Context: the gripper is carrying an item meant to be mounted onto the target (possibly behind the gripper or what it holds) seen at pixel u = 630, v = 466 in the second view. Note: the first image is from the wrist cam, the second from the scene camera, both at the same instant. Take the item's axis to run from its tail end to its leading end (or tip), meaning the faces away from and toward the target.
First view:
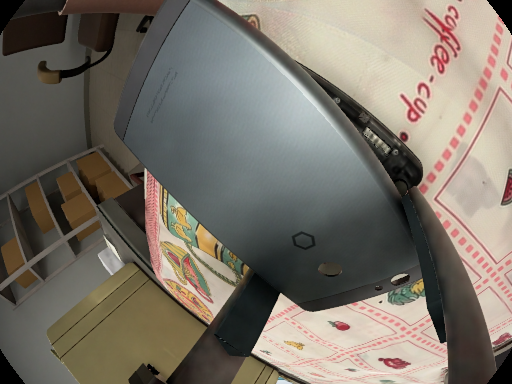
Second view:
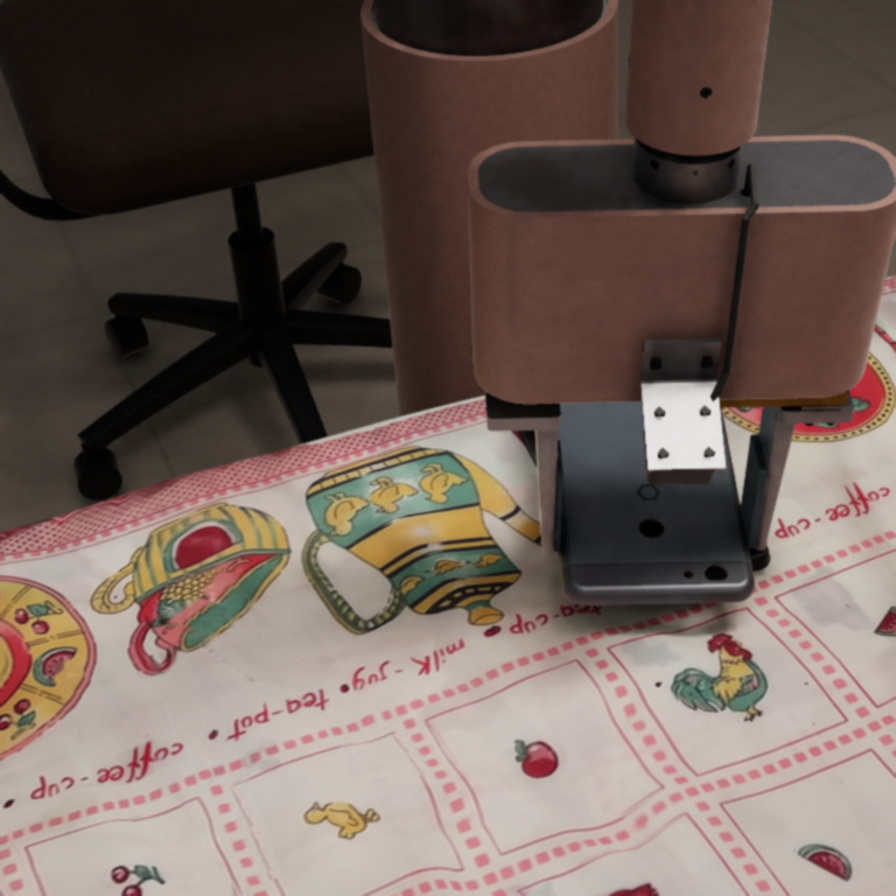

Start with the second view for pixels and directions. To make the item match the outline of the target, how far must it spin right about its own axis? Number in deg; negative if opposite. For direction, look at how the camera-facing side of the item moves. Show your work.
Across its leading end, its midline runs from (550, 465) to (730, 462)
Matched to the target, that would run from (554, 481) to (724, 445)
So it's rolled about 14° left
So: 14
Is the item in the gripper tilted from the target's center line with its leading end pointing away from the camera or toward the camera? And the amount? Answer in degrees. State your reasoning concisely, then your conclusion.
If it were straight, the item would be seen about 51° from end-on
It's seen about 43° from end-on
Its tail end leans 51 - 43 = 8° toward the camera, so its leading end points away from the camera
So: Away, 8°
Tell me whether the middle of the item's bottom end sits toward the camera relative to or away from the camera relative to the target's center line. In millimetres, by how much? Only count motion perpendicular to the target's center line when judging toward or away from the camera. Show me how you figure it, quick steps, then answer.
The second view: leading end at (640, 463), target at (630, 466)
The first view: leading end at (267, 189), target at (250, 127)
Let g be the gap along the axis, d the offset away from the second view's camera, and s the offset to the right in the second view
s ≈ 4.6 mm
In the second view it looks 1.4 mm out along the axis: 0.78 g + 0.63 d = 1.4
In the first view it looks 23.2 mm across the axis (down is positive): -0.95 d - 0.3 s = 23.2
Solving: g = 22.7 mm, d = -25.9 mm
So: Toward, 25.9 mm
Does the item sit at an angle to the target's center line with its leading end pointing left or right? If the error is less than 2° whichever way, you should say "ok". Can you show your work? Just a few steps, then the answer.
Leading end at (640, 463)
10 mm back along its center line: (642, 447)
If it were straight, that would be at (640, 445)
The difference has a component of 1.7 px right
At about 2.4 px/mm, that's 1.7 / 2.4 = 0.7 mm
Its tail end leans asin(0.7 / 10) = 4° that way, so its leading end points left
So: Left
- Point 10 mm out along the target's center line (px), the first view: (239, 132)
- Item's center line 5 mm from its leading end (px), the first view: (263, 196)
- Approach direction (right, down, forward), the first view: [0.48, -0.43, 0.77]
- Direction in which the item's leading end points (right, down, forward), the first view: [0.34, -0.52, 0.78]
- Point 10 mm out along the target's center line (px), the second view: (630, 449)
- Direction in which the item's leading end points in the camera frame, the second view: [0.00, 0.69, 0.73]
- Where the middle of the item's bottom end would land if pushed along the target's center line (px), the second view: (640, 504)
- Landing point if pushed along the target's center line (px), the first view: (288, 168)
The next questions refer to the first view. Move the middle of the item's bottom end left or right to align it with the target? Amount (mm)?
Left, 20.0 mm
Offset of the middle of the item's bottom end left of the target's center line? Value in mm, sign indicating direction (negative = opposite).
-20.0
